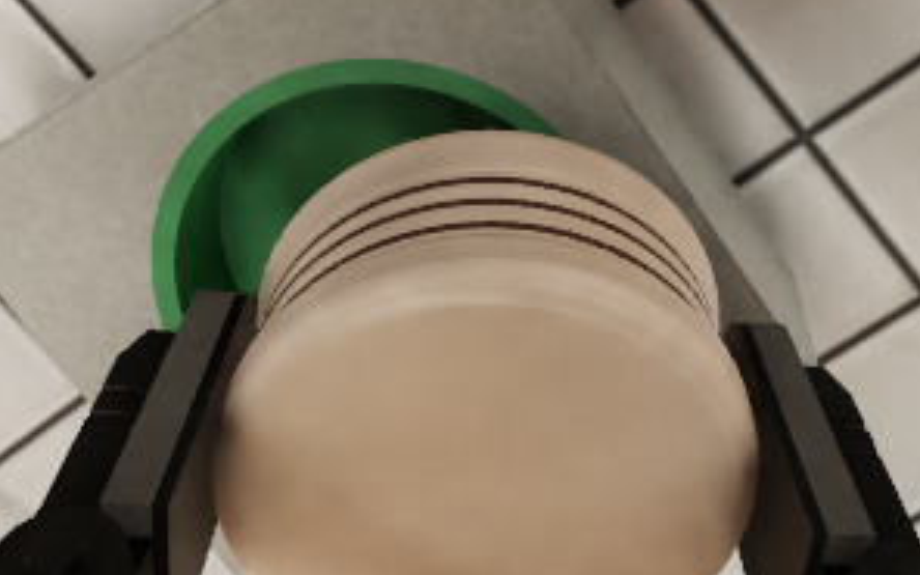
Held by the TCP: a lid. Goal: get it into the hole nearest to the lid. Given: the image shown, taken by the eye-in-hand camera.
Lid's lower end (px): (490, 325)
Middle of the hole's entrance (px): (388, 290)
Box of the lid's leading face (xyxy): [261, 127, 716, 492]
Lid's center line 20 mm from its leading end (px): (488, 434)
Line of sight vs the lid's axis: 40.6°
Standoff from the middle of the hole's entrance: 8 mm
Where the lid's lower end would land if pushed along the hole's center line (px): (497, 294)

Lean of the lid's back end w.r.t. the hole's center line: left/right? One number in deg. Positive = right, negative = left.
8.9

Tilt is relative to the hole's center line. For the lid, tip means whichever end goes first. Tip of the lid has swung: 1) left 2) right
1

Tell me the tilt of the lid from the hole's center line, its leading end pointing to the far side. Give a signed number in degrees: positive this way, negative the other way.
-5.6

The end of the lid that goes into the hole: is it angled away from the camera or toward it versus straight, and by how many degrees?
Toward the camera, 5.6°

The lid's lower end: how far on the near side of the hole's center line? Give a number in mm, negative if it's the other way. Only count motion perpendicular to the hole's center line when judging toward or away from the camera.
5

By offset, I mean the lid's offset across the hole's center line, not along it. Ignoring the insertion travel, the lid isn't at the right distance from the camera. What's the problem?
It's too close to the camera.

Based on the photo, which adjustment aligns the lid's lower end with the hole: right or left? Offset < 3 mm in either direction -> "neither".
Left
